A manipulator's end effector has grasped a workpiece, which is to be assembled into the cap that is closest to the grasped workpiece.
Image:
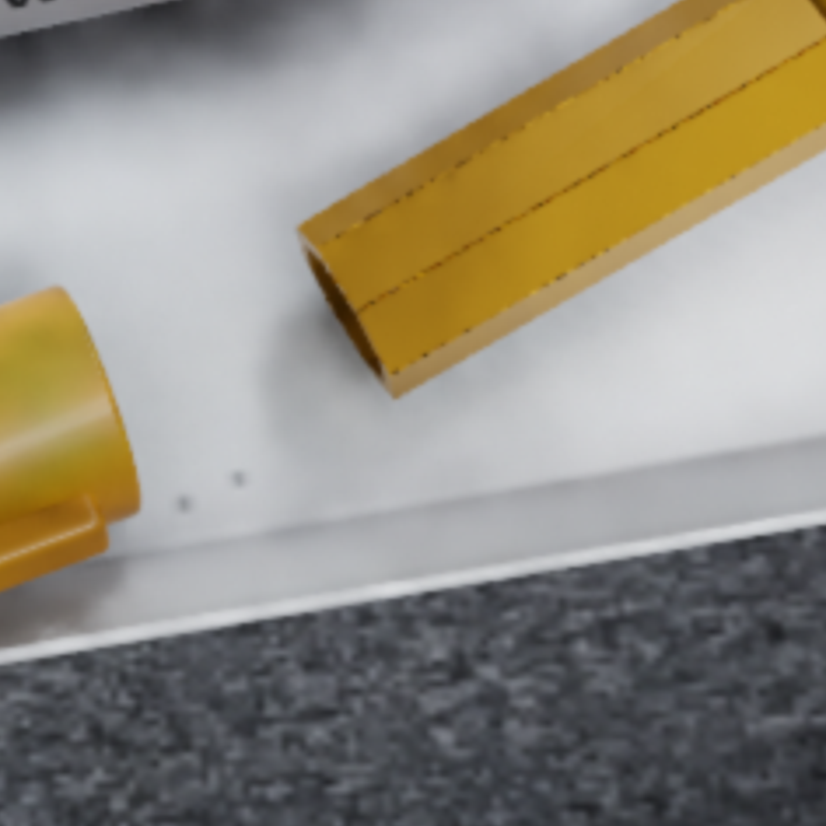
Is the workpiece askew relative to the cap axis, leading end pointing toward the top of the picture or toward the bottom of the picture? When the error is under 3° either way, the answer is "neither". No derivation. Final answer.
Down

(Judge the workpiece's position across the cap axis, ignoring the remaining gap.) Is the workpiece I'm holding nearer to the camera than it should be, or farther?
It's farther than it should be.

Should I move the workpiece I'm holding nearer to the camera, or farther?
I should move it nearer.

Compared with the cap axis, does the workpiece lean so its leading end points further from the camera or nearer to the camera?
Further

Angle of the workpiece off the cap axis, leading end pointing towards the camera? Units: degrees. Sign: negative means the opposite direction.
-8

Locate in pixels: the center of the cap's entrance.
(100, 398)

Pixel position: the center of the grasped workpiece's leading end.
(344, 313)

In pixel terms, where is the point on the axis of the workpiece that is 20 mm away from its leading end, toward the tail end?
(599, 165)

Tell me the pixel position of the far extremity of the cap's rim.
(89, 402)

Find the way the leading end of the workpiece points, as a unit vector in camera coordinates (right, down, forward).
[-0.86, 0.50, 0.06]

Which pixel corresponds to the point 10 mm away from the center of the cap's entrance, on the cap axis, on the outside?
(240, 348)

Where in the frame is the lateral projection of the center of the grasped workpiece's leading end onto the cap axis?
(355, 308)

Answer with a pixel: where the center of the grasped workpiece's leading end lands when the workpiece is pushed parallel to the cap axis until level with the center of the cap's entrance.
(95, 401)

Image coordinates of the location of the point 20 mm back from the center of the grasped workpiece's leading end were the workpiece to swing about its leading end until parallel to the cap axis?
(610, 219)
